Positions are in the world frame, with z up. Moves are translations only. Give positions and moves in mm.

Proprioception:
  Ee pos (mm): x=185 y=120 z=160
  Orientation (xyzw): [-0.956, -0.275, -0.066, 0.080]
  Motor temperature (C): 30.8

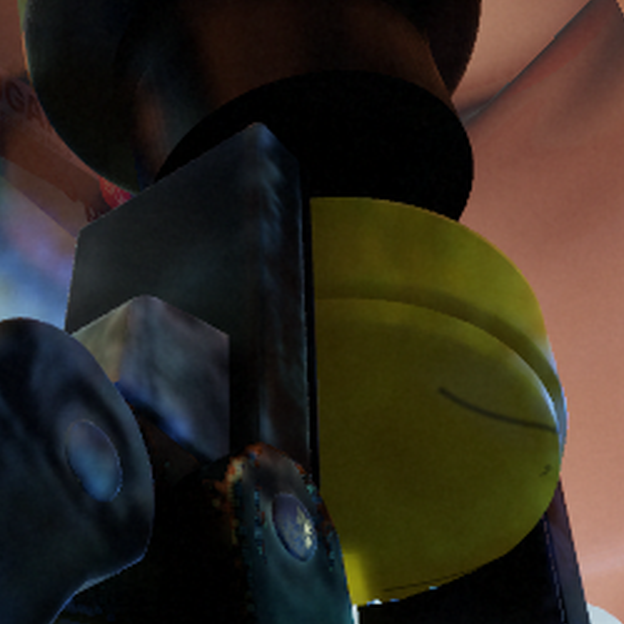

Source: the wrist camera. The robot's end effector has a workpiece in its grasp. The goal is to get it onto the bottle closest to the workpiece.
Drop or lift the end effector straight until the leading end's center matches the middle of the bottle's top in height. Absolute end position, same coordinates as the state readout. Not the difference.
x=185 y=120 z=151
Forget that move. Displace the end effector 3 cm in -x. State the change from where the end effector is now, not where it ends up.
x=-30 y=0 z=0
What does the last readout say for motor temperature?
30.8 C
